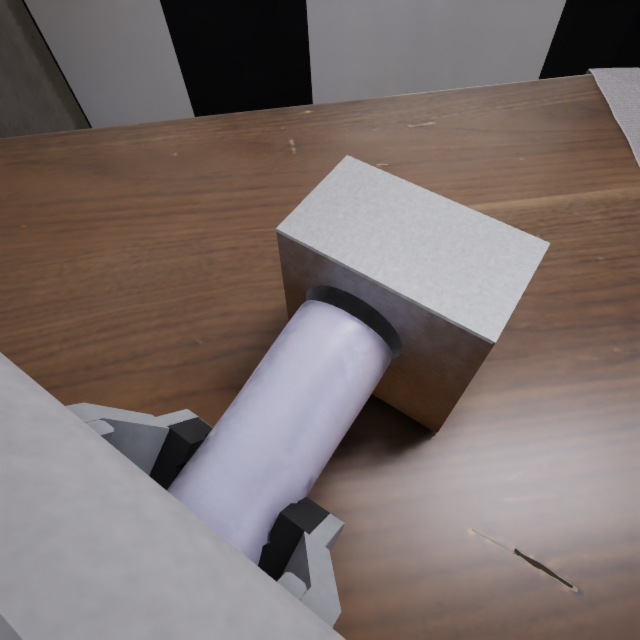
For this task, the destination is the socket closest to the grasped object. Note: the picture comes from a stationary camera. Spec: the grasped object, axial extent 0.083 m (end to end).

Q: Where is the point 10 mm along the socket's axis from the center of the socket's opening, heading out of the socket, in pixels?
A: [335, 345]

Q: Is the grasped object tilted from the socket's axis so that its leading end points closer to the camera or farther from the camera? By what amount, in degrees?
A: 8° closer

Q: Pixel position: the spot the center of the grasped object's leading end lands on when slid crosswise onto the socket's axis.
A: [347, 329]

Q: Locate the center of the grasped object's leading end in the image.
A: [347, 329]

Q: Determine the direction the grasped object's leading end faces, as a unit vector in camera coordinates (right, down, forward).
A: [0.55, -0.78, 0.30]

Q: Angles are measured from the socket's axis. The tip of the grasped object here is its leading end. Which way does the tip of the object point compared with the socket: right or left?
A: Left

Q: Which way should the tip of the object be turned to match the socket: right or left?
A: Right

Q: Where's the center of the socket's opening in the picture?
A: [352, 323]

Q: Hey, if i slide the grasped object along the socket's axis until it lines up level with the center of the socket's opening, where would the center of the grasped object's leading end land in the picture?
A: [352, 323]

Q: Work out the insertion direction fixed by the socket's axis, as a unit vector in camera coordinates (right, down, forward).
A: [0.56, -0.71, 0.43]

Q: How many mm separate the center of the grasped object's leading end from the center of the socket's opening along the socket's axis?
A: 2.7 mm

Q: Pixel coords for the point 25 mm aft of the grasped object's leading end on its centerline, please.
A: [305, 392]
